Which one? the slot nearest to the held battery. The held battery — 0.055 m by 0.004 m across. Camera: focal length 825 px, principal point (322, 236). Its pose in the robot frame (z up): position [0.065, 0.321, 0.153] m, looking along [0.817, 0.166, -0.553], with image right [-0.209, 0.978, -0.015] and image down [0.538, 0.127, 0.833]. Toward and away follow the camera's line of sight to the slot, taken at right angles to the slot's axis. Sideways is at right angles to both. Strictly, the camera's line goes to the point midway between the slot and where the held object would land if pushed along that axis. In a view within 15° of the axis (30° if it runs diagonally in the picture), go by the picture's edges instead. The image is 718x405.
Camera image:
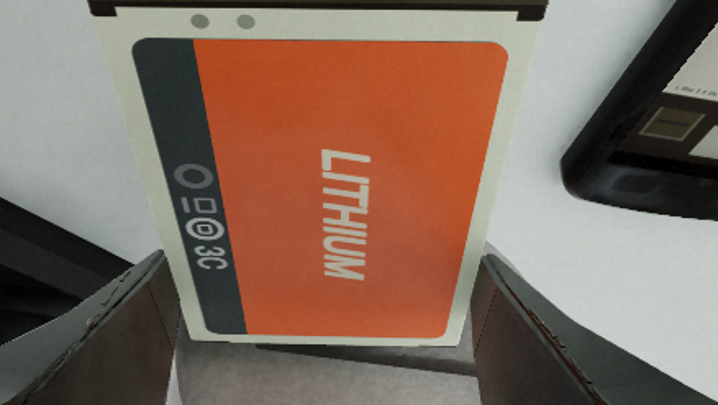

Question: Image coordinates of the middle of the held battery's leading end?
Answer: (324, 335)

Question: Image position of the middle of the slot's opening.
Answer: (382, 355)

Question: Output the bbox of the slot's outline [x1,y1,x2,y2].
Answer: [254, 328, 504, 380]

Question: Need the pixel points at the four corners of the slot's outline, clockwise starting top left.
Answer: (256, 328), (502, 361), (504, 380), (254, 348)

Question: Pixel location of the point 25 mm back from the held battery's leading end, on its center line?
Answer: (322, 270)

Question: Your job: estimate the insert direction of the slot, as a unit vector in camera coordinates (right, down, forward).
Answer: [-0.21, 0.54, 0.82]

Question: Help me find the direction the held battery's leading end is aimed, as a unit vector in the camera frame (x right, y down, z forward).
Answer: [0.01, 0.57, 0.82]

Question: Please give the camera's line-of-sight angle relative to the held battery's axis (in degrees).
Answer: 28.0

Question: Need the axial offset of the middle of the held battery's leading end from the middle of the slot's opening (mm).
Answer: 7.3

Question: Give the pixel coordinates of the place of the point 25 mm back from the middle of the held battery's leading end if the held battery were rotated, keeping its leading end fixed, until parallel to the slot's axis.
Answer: (353, 275)

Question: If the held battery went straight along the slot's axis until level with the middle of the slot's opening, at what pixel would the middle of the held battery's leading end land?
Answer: (316, 350)

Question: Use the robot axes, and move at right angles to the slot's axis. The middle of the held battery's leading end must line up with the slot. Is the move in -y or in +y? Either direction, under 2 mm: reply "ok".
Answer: +y

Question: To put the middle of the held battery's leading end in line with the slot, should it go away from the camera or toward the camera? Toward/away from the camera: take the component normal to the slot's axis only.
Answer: away

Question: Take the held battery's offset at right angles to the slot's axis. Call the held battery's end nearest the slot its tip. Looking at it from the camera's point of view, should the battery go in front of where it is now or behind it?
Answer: behind

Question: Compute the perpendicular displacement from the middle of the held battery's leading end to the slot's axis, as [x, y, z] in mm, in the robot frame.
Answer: [0.1, 14.5, -0.7]

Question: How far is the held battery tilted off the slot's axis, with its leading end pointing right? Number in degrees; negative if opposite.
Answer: 12.3
